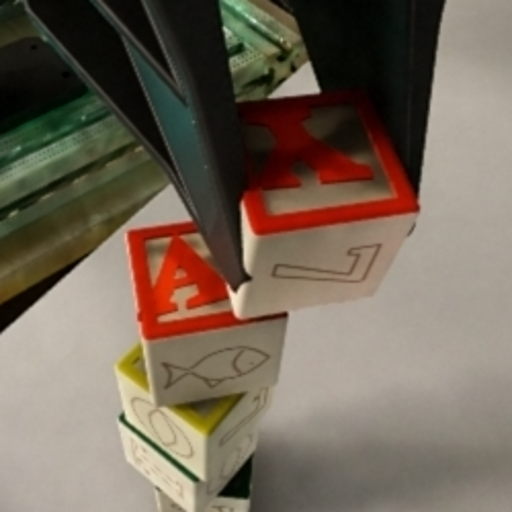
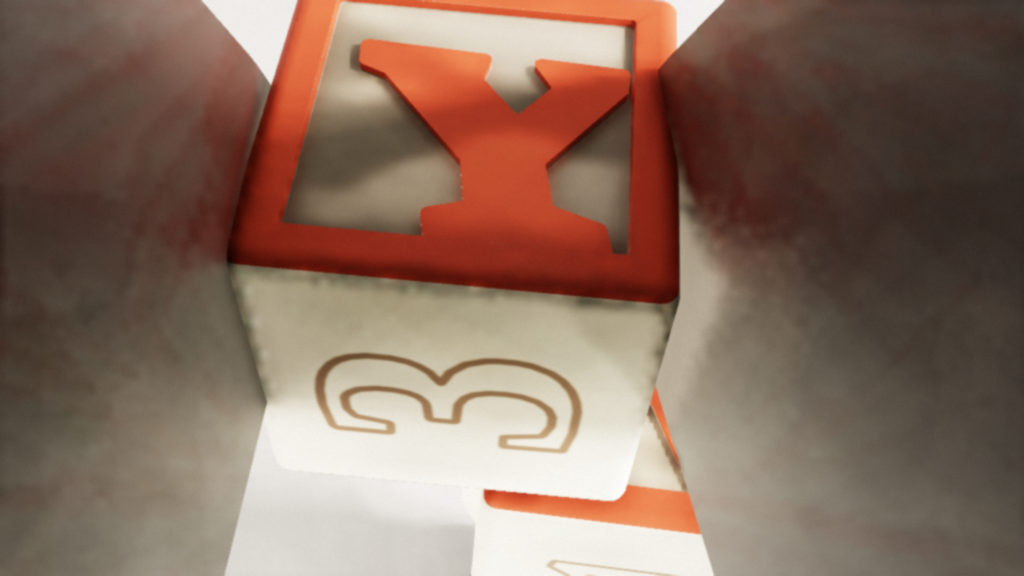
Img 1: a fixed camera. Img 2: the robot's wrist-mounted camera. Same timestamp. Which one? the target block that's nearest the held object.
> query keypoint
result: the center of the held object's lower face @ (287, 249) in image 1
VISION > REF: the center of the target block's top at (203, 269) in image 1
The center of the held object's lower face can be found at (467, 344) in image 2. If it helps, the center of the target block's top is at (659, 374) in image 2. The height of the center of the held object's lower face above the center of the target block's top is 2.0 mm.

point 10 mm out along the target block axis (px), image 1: (202, 238)
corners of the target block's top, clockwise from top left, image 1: (122, 227), (256, 208), (291, 316), (140, 341)
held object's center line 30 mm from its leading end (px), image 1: (314, 153)
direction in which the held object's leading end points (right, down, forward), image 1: [-0.08, 0.51, 0.86]
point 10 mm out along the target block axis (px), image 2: (679, 327)
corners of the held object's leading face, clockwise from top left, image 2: (336, 207), (630, 235), (623, 508), (274, 474)
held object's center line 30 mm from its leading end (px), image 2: (471, 115)
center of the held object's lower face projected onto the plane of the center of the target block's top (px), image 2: (466, 354)
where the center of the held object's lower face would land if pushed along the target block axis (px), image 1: (286, 255)
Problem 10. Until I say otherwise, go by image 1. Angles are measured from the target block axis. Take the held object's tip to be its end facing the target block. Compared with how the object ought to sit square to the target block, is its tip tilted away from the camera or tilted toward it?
Away from the camera
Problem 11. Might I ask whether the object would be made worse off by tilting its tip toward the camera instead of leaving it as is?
No
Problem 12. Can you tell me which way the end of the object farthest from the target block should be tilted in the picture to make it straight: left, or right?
Left
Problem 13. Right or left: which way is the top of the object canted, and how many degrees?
Right, 4 degrees
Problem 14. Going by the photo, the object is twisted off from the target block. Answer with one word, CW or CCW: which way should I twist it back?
CW
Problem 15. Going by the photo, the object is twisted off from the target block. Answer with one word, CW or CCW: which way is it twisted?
CCW
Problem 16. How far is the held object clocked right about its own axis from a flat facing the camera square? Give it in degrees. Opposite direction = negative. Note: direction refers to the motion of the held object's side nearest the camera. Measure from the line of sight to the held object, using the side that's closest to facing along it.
29
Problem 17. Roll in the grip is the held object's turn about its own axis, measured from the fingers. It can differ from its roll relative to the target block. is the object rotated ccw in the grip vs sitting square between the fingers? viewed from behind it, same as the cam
no
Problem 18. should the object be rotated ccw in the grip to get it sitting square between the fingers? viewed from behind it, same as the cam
yes
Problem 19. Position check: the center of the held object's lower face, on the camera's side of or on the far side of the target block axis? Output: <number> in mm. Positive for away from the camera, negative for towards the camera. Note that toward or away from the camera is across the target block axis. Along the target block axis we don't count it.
5.6
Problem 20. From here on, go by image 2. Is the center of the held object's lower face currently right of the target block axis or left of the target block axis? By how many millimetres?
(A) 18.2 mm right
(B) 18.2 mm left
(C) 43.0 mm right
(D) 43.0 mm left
B
